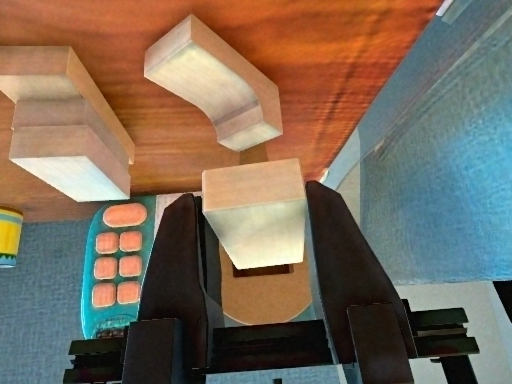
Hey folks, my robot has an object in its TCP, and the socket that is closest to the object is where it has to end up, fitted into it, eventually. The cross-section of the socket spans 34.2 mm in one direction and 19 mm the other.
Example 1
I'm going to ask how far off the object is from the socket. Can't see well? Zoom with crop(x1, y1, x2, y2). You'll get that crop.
crop(210, 160, 350, 300)
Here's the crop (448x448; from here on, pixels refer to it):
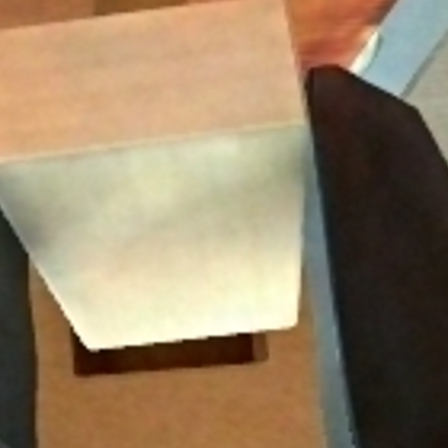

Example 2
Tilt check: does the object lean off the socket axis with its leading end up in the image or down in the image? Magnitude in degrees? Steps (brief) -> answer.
Leading end at (186, 289)
50 mm back along its center line: (148, 131)
If it were straight, that would be at (238, 222)
The difference has a component of 93.1 px up in the image
At about 9.94 px/mm, that's 93.1 / 9.94 = 9.4 mm
Its rear end leans asin(9.4 / 50) = 11° that way, so its leading end points down in the image
Answer: 11° down

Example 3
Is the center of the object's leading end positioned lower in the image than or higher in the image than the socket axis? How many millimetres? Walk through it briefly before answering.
Leading end at (186, 289), socket at (167, 314)
Gap along the axis ≈ 33.6 mm
Pushed straight in, it lands at (167, 314)
Its miss has a component of 0.5 px down in the image
Scale that way ≈ 5.79 px/mm
Offset = 0.5 / 5.79 = 0.1 mm
Answer: 0.1 mm lower
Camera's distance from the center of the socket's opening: 17.9 cm
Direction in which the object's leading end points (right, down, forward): [0.11, 0.48, 0.87]
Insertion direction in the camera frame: [-0.06, 0.31, 0.95]
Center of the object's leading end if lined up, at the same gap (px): (186, 289)
